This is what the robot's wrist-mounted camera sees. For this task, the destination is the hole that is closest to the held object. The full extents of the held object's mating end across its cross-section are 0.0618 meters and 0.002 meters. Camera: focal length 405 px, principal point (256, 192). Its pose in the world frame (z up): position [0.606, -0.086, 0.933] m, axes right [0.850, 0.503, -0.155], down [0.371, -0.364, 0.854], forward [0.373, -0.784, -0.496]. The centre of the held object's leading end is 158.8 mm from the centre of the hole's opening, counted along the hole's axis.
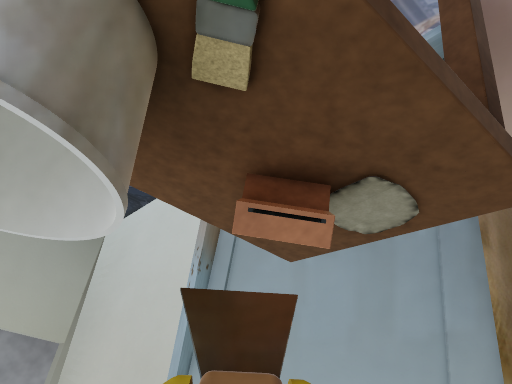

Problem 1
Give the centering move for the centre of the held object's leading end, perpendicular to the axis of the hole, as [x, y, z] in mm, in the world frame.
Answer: [11.9, 25.3, -26.1]

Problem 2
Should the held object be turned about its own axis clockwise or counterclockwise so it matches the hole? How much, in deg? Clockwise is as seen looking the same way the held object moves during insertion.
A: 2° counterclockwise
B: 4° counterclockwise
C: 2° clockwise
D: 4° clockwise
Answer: D

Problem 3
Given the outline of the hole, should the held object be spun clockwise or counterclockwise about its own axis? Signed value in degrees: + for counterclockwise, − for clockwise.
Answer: -4

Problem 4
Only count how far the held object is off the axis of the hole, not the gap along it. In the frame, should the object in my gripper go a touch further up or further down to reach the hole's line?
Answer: up

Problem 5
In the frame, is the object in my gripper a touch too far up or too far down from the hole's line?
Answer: down

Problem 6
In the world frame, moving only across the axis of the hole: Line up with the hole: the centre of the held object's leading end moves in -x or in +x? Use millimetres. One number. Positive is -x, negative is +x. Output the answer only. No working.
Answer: -11.9

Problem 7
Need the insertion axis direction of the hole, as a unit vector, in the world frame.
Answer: [0.41, -0.74, -0.53]

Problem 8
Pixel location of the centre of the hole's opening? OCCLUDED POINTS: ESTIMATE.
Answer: (286, 215)

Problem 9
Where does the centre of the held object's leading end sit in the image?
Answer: (239, 292)

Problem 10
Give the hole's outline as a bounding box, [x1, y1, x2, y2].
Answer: [252, 208, 321, 222]

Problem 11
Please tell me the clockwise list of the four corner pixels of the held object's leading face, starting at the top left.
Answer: (180, 287), (297, 294), (297, 298), (180, 290)

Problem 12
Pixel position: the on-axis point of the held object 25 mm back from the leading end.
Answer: (239, 307)

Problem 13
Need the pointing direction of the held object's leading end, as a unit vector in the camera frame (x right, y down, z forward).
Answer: [-0.04, -0.04, 1.00]

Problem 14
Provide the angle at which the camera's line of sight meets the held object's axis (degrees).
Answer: 16

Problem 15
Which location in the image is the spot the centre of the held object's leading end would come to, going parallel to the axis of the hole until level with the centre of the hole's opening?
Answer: (257, 244)
